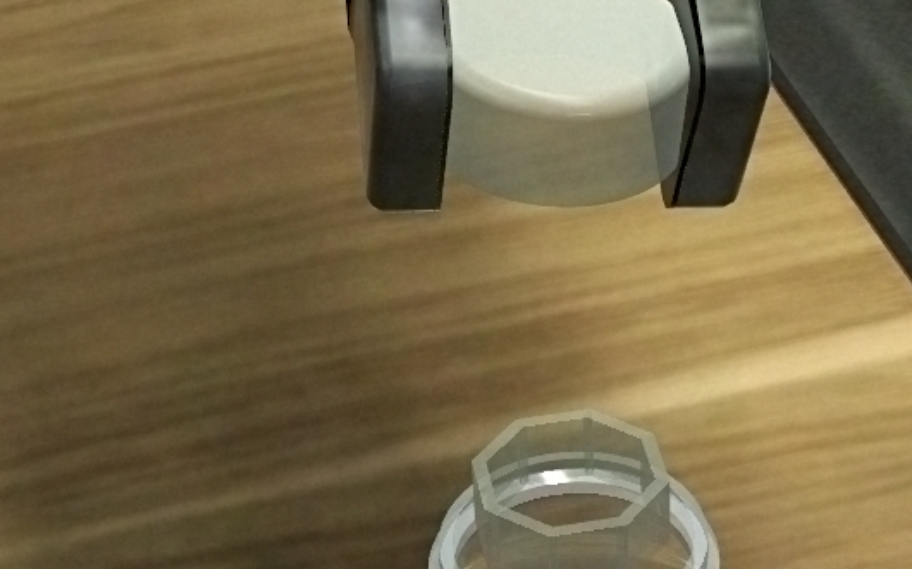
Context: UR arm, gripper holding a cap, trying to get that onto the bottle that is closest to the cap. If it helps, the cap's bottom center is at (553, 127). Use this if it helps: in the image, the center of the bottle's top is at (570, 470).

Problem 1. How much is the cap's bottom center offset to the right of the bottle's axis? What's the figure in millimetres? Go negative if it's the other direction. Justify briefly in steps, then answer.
Bottom at (553, 127), bottle at (570, 470)
Gap along the axis ≈ 38.5 mm
Pushed straight on, it lands at (563, 442)
Its miss has a component of 6.0 px to the left
Scale that way ≈ 9.89 px/mm
Offset = 6.0 / 9.89 = 0.6 mm
=> -0.6

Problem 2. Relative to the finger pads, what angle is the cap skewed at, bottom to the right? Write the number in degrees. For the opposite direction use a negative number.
-1

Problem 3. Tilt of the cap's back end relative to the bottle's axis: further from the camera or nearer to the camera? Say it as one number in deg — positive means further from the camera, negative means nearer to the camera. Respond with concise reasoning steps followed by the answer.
If it were straight, the cap would be seen about 57° from end-on
It's seen about 55° from end-on
Its back end leans 57 - 55 = 2° nearer to the camera, so its bottom points further from the camera
=> -2

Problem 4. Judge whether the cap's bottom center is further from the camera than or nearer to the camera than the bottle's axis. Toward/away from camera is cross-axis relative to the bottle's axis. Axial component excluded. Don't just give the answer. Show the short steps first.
Bottom at (553, 127), bottle at (570, 470)
Gap along the axis ≈ 38.5 mm
Pushed straight on, it lands at (563, 442)
Its miss has a component of 28.7 px further from the camera
Scale that way ≈ 6.29 px/mm
Offset = 28.7 / 6.29 = 4.6 mm
=> Further

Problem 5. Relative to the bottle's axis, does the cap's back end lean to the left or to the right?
Right

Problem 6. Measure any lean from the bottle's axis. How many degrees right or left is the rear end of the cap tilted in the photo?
6° right.
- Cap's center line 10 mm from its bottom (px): (561, 39)
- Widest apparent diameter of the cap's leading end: 268 px
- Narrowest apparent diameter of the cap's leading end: 152 px
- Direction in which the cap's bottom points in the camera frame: [-0.12, 0.81, 0.58]
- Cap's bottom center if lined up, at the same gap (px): (560, 154)
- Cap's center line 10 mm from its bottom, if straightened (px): (550, 37)
